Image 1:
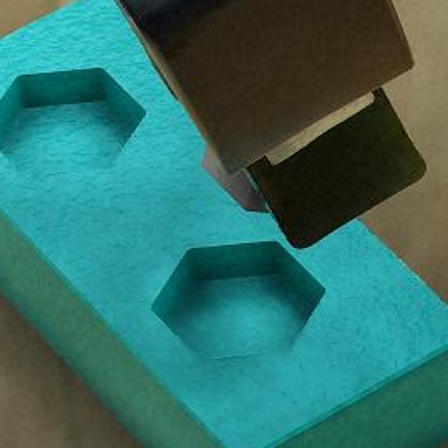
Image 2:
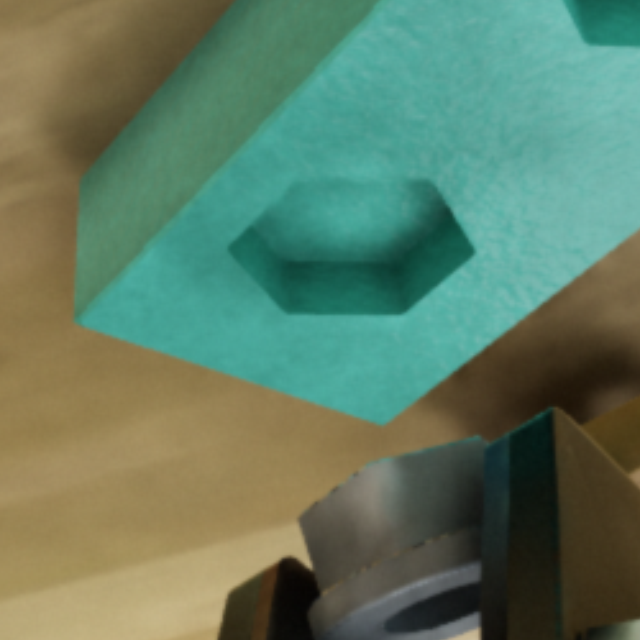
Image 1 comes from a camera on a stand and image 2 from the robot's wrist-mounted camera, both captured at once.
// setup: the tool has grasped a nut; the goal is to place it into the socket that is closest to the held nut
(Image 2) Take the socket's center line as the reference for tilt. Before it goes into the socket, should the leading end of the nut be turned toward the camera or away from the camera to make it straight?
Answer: away
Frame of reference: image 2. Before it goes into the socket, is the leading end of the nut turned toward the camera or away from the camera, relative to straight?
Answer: toward
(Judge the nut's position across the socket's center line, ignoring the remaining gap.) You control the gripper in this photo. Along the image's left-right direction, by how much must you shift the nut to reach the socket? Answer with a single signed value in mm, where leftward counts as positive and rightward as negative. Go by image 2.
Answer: +2.5 mm
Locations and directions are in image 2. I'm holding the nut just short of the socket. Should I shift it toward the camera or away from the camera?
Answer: I should shift it toward the camera.
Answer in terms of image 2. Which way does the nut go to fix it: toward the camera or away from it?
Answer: Toward the camera, 5.7 mm.
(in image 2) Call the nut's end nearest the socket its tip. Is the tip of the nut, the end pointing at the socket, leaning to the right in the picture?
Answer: No
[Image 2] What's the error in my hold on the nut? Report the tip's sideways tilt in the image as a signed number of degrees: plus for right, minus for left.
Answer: -12°
